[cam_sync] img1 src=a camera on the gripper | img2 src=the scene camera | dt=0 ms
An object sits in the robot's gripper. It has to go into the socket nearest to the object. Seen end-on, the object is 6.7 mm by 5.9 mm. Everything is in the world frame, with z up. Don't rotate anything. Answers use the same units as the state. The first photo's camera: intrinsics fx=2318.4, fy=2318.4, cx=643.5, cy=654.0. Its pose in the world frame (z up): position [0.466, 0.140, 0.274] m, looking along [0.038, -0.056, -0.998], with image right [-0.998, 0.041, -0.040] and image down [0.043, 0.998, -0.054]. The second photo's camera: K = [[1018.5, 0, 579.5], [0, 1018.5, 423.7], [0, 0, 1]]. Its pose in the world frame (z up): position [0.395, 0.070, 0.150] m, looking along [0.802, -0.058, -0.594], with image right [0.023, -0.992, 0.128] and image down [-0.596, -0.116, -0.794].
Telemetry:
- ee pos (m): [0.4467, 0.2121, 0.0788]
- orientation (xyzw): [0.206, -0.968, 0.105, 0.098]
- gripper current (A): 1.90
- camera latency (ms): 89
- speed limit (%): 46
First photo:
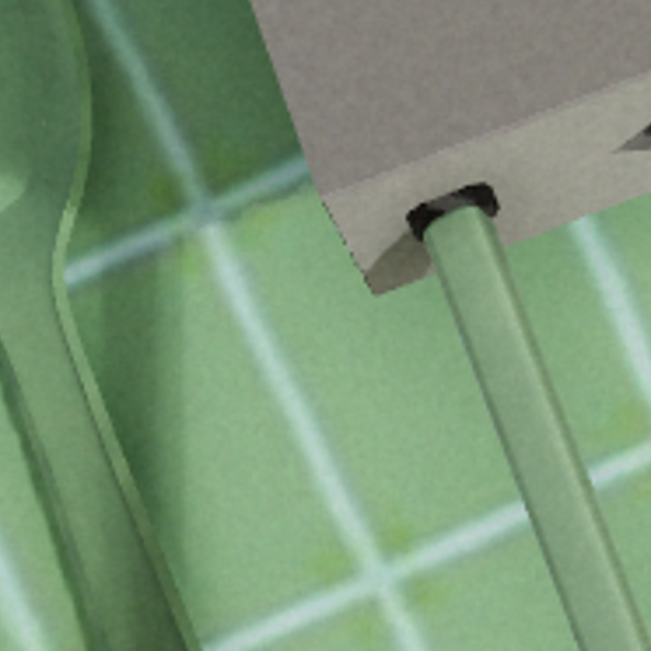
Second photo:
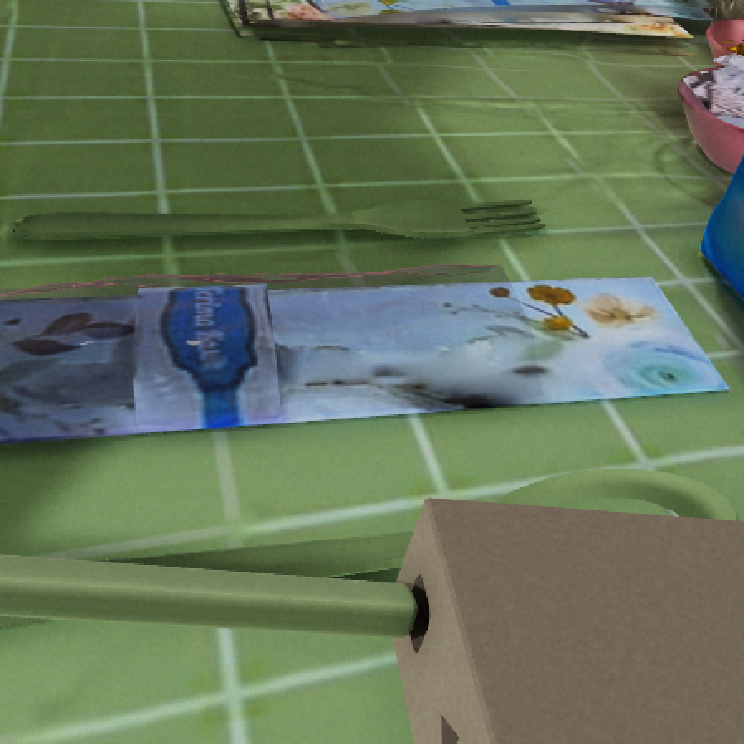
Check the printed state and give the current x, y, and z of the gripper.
[0.4467, 0.2121, 0.0788]
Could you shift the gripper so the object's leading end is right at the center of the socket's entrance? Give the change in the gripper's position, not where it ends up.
[0.0003, -0.0011, -0.0006]
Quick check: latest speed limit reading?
46%
